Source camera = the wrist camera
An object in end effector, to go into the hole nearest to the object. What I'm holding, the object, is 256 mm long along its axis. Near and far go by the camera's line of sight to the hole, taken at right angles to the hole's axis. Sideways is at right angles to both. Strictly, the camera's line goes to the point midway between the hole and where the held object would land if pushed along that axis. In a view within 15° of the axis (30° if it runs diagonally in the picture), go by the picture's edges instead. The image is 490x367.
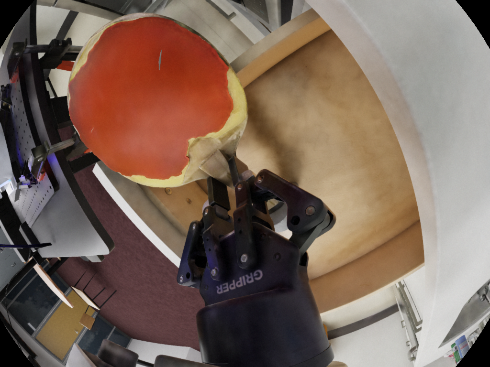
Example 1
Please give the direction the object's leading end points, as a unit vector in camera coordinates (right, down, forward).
[0.65, 0.48, 0.60]

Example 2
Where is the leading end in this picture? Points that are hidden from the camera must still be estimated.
[270, 200]

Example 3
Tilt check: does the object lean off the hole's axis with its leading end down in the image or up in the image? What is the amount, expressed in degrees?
Down, 0.6°

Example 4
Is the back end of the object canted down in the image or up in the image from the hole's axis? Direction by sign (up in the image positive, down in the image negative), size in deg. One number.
0.6

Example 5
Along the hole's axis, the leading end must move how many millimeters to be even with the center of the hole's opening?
1.7 mm

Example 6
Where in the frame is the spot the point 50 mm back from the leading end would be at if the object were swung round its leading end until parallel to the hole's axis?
[245, 181]

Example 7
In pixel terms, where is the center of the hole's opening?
[271, 202]

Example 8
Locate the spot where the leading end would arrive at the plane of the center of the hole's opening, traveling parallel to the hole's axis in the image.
[271, 201]
